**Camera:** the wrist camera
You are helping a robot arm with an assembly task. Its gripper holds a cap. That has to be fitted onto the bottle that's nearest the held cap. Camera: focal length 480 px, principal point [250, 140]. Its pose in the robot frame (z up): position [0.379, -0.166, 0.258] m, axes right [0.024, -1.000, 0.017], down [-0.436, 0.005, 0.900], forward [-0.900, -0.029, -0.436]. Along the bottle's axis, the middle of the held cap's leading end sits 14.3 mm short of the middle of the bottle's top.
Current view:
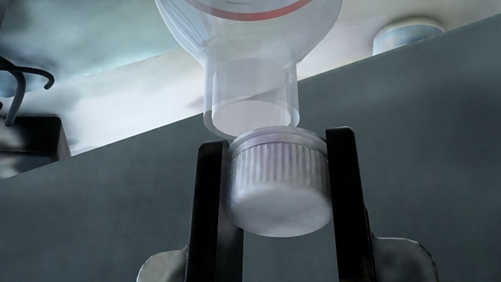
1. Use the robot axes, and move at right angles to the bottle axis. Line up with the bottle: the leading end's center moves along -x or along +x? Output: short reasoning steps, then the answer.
Move right ≈ -7.2 mm, along [0.07, -1.00, 0.00]
Move to the far side ≈ 6.5 mm, along [-1.00, -0.07, 0.00]
x: -7.2 × 0.07 + 6.5 × -1.0 = -7.0 mm
So: -x

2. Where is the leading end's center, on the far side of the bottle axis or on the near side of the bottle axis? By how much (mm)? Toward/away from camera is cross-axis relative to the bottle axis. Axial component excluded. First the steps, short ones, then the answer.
Leading end at [279, 157], bottle at [251, 120]
Gap along the axis ≈ 14.3 mm
Pushed straight on, it lands at [277, 108]
Its miss has a component of 11.4 px to the near side
Scale that way ≈ 1.77 px/mm
Offset = 11.4 / 1.77 = 6.4 mm
So: 6.4 mm to the near side

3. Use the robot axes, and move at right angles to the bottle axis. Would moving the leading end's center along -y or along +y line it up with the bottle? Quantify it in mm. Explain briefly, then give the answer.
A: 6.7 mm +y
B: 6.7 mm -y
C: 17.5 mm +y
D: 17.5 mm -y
Move right ≈ -7.2 mm, along [0.07, -1.00, 0.00]
Move to the far side ≈ 6.5 mm, along [-1.00, -0.07, 0.00]
y: -7.2 × -1.0 + 6.5 × -0.07 = 6.7 mm
So: A

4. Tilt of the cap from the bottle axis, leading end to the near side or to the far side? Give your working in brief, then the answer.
Leading end at [279, 157]
10 mm back along its center line: [279, 191]
If it were straight, that would be at [281, 194]
The difference has a component of 2.6 px to the near side
At about 1.39 px/mm, that's 2.6 / 1.39 = 1.9 mm
Its back end leans asin(1.9 / 10) = 11° that way, so its leading end points to the far side
So: Far side

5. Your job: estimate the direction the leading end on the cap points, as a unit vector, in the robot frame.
[-0.18, -0.06, -0.98]

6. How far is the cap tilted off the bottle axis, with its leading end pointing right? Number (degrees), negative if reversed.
3

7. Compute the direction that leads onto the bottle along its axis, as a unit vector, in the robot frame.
[0.00, 0.00, -1.00]
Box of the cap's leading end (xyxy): [226, 123, 334, 185]
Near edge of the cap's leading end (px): [280, 123]
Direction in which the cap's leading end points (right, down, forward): [0.04, -0.80, 0.59]
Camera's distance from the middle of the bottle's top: 13.4 cm
